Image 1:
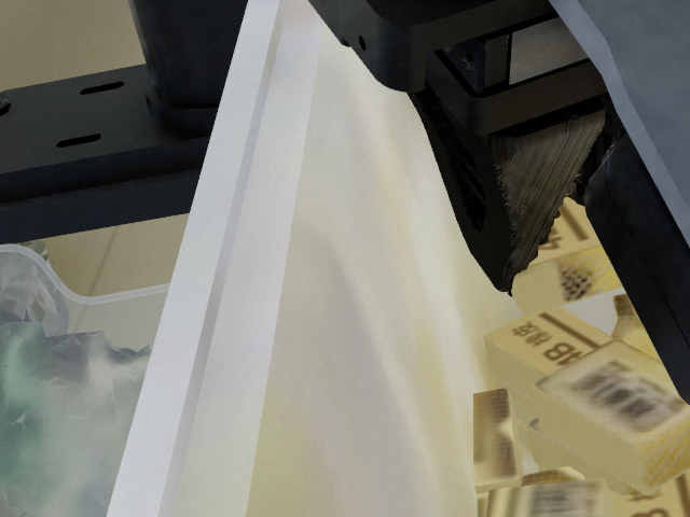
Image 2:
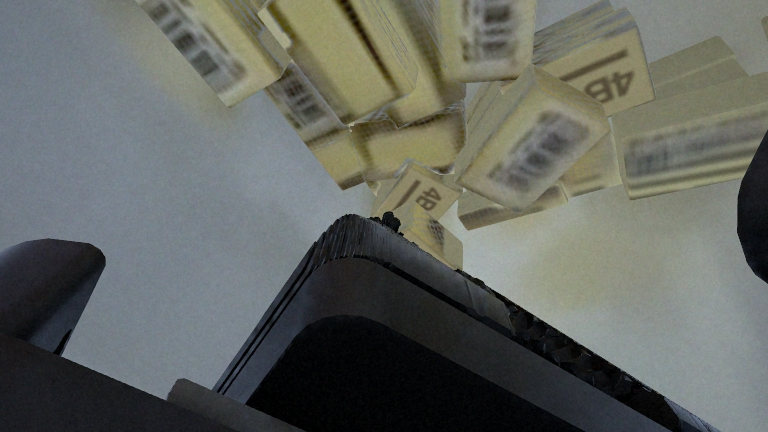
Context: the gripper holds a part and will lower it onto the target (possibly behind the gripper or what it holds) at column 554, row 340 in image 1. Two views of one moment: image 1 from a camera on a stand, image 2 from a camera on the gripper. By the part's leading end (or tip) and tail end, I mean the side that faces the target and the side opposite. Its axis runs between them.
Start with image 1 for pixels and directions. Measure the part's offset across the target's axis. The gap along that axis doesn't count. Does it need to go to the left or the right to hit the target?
left

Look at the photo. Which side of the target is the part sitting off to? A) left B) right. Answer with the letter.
B

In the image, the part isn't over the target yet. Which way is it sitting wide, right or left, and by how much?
Right, 2.3 mm

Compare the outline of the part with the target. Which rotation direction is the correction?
Counterclockwise

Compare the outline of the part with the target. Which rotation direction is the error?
Clockwise

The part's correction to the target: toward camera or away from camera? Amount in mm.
Toward camera, 2.9 mm.

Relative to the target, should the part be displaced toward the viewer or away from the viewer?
Toward the viewer
